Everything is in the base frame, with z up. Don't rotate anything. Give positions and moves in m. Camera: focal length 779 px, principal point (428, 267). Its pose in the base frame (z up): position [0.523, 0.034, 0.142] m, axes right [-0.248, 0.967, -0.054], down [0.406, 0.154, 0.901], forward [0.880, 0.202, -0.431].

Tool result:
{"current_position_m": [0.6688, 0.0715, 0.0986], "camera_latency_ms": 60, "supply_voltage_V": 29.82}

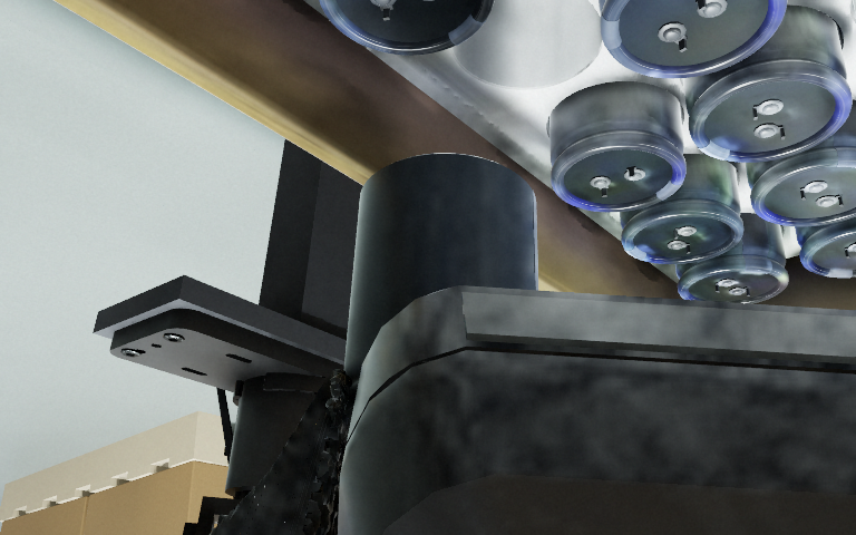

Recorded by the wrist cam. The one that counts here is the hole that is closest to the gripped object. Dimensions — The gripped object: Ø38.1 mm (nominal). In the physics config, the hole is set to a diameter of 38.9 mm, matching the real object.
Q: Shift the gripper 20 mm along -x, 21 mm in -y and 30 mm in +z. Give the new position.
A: [0.6488, 0.0505, 0.1286]
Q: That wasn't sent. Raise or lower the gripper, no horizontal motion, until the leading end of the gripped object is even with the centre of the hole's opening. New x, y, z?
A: [0.6688, 0.0715, 0.0433]
